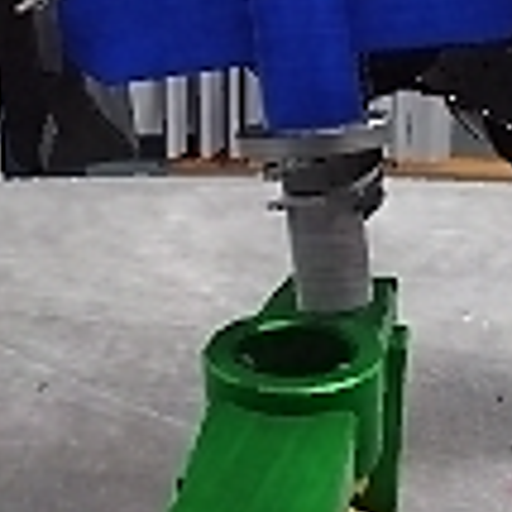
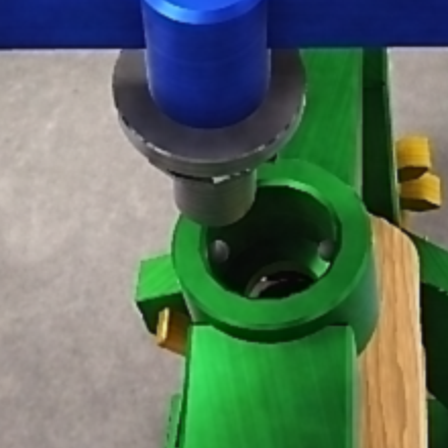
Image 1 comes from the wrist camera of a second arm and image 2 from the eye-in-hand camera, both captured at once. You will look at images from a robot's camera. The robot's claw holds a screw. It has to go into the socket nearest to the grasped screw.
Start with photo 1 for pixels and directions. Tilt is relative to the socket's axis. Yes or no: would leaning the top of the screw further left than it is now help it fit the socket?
no

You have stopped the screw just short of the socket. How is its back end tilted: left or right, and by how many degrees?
Left, 8°

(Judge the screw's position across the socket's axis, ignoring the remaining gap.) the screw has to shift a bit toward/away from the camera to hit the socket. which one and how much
away, 3.1 mm

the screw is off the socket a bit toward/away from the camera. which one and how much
toward, 3.1 mm

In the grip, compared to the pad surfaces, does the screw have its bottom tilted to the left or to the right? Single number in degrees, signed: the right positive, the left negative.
-1

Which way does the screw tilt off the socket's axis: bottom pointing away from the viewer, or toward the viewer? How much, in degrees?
Toward, 8°

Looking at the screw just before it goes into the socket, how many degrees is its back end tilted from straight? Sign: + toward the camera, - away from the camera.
-8°
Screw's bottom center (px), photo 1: (336, 310)
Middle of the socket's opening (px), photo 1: (294, 347)
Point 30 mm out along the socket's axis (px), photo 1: (295, 173)
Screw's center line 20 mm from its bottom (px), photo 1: (321, 188)
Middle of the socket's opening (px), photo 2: (269, 237)
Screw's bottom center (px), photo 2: (214, 194)
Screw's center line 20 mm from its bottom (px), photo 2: (210, 121)
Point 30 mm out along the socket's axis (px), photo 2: (239, 109)
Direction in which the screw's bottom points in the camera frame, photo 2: [0.04, 0.56, 0.83]
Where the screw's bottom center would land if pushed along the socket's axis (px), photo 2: (223, 225)
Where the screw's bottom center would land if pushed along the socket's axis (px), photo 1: (335, 356)
